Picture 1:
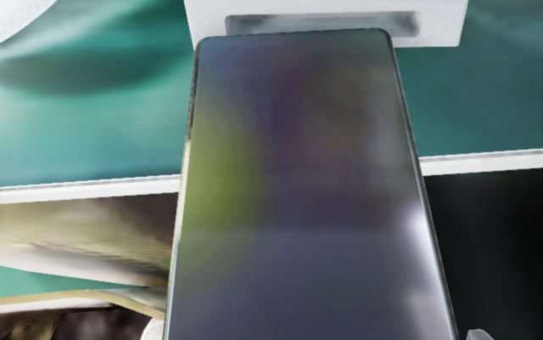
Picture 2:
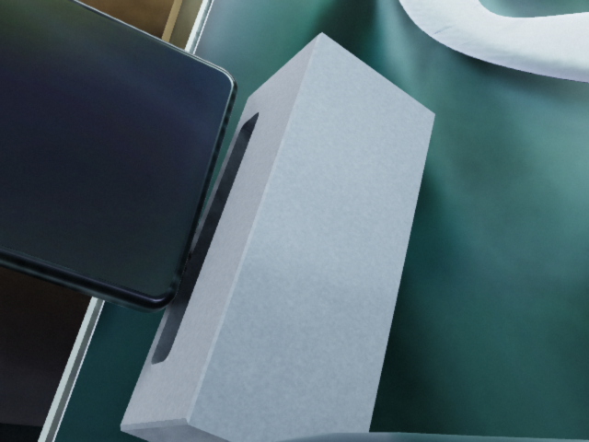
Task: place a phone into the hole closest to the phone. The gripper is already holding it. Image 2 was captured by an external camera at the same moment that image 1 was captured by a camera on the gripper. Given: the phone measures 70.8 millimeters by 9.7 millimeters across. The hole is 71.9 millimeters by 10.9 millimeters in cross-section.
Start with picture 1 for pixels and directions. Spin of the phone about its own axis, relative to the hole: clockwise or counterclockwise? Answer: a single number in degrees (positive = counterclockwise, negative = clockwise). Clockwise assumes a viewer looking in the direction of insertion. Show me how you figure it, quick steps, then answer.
Across its leading end, its midline runs from x=203, y=44 to x=382, y=35
Matched to the hole, that would run from x=203, y=45 to x=382, y=33
So it's rolled about 1° clockwise
Answer: -1

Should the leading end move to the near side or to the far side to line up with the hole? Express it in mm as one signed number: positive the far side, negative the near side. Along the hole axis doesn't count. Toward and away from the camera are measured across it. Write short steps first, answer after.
Picture 1: leading end at x=292, y=39, hole at x=321, y=26
Picture 2: leading end at x=206, y=190, hole at x=209, y=227
Let g be the gap along the axis, d the offset away from picture 1's camera, and s the offset to the right in picture 1
s ≈ -10.6 mm
In picture 1 it looks 4.7 mm out along the axis: 0.51 g + 0.86 d + 0.04 s = 4.7
In picture 2 it looks 5.4 mm out along the axis: 0.96 g + 0.25 d - 0.11 s = 5.4
Solving: g = 3.4 mm, d = 4.0 mm
Answer: -4.0

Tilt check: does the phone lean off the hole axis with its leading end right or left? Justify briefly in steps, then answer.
Leading end at x=292, y=39
50 mm back along its center line: x=297, y=144
If it were straight, that would be at x=284, y=130
The difference has a component of 13.7 px right
At about 3.23 px/mm, that's 13.7 / 3.23 = 4.2 mm
Its rear end leans asin(4.2 / 50) = 5° that way, so its leading end points left
Answer: Left

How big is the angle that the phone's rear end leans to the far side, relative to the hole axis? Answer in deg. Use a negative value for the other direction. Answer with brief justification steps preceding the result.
If it were straight, the phone would be seen about 32° from end-on
It's seen about 40° from end-on
Its rear end leans 40 - 32 = 8° to the far side, so its leading end points to the near side
Answer: 8
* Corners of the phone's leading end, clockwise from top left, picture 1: x=201, y=34, x=384, y=24, x=381, y=44, x=205, y=53
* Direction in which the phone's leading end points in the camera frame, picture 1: [-0.01, -0.80, 0.59]
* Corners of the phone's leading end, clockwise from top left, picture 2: x=242, y=80, x=174, y=305, x=164, y=313, x=231, y=96
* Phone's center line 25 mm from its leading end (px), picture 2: x=113, y=153
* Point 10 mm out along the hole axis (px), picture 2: x=174, y=209
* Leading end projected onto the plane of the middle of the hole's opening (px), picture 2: x=217, y=196
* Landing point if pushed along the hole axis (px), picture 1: x=292, y=34
